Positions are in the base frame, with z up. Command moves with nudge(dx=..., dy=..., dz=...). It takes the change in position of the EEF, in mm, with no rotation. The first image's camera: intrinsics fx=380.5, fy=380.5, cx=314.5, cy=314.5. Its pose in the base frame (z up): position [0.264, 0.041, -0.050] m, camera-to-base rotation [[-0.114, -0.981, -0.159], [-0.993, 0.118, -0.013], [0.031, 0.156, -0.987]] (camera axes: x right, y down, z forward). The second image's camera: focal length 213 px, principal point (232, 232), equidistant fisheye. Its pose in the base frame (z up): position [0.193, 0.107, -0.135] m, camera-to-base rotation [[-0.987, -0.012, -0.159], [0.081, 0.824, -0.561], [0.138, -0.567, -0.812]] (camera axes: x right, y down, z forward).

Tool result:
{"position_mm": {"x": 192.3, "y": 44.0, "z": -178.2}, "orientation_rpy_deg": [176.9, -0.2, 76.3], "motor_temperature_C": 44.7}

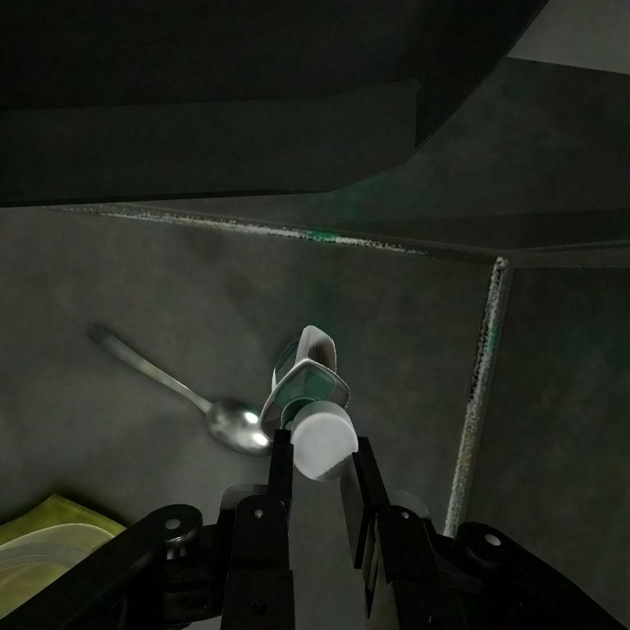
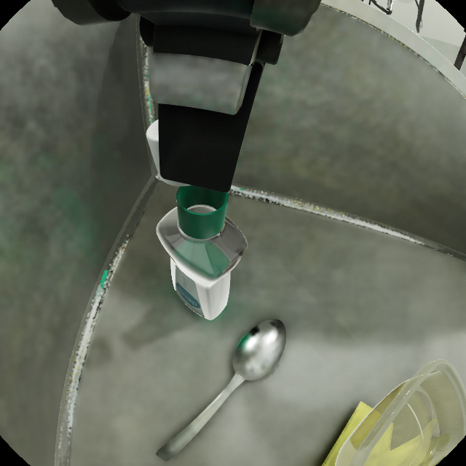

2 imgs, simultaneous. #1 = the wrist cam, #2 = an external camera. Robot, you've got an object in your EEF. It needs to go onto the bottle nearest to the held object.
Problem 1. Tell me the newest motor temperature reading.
44.7 C
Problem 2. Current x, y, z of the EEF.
{"x": 192.3, "y": 44.0, "z": -178.2}
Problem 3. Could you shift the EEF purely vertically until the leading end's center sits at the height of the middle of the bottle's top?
nudge(dx=0.0, dy=0.0, dz=-8.4)
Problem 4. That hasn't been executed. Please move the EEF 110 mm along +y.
nudge(dx=0.0, dy=110.0, dz=0.0)
